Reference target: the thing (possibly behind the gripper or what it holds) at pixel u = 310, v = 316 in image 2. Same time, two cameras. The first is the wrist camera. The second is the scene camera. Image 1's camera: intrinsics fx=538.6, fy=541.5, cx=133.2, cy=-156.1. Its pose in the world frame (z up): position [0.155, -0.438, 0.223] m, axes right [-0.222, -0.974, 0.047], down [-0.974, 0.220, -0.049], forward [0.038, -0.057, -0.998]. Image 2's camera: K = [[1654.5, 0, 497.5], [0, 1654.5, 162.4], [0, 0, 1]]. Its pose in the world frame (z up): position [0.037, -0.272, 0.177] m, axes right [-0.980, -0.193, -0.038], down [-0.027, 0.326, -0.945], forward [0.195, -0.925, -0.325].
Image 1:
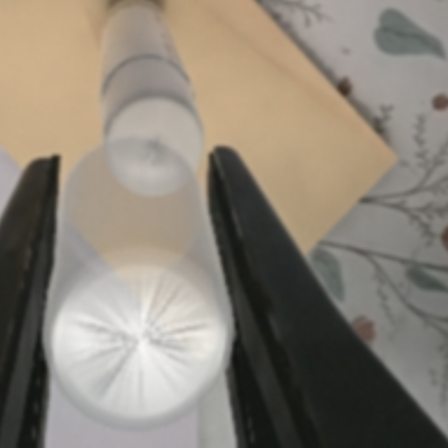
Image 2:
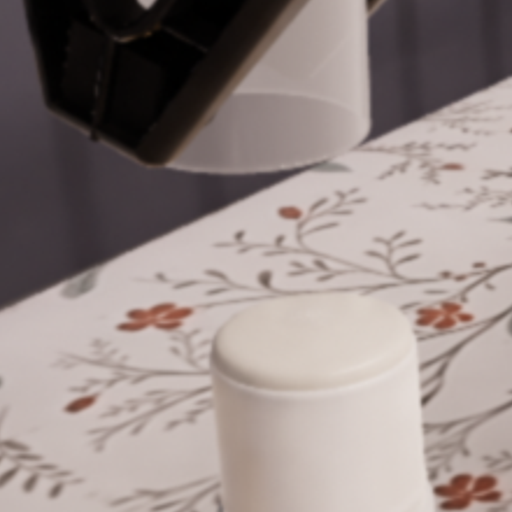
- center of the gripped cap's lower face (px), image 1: (132, 207)
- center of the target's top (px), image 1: (155, 149)
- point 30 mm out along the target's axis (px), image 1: (171, 242)
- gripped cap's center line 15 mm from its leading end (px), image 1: (135, 276)
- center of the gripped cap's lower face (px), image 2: (246, 129)
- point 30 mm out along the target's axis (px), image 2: (289, 59)
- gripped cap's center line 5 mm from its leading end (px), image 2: (244, 84)
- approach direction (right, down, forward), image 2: [0.04, 0.94, 0.33]
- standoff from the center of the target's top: 0.0238 m
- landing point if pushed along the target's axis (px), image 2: (265, 336)
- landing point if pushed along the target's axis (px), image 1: (127, 140)
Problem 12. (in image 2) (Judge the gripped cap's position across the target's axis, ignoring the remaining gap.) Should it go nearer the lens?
No
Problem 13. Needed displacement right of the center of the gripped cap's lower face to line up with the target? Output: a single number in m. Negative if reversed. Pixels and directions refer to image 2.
0.0051
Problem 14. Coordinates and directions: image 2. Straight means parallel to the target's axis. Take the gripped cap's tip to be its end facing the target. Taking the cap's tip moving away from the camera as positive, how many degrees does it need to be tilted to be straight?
-2°
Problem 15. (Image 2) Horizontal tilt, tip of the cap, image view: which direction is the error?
Left
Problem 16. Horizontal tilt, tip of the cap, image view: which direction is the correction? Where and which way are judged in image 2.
Right
